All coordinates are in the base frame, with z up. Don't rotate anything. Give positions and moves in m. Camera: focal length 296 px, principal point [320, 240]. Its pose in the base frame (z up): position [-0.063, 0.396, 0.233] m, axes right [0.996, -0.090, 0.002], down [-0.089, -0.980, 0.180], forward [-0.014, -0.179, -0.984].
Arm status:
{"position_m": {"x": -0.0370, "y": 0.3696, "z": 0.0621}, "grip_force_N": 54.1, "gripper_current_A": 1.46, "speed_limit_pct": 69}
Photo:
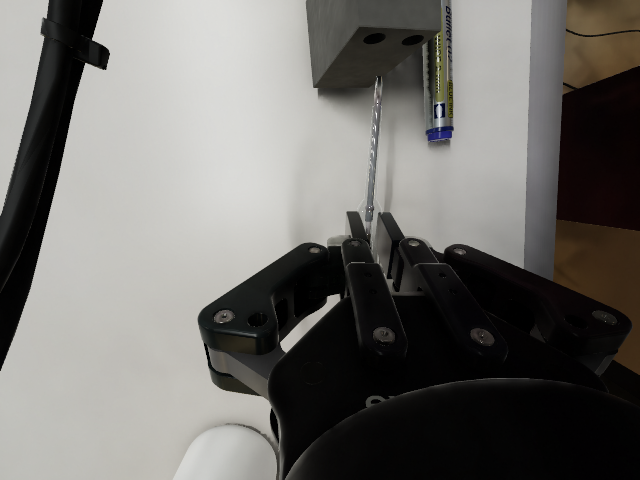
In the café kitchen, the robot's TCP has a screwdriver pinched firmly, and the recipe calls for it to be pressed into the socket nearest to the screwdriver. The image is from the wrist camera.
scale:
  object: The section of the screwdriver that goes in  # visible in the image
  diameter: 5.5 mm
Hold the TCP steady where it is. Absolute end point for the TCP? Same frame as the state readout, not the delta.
{"x": -0.0370, "y": 0.3696, "z": 0.0621}
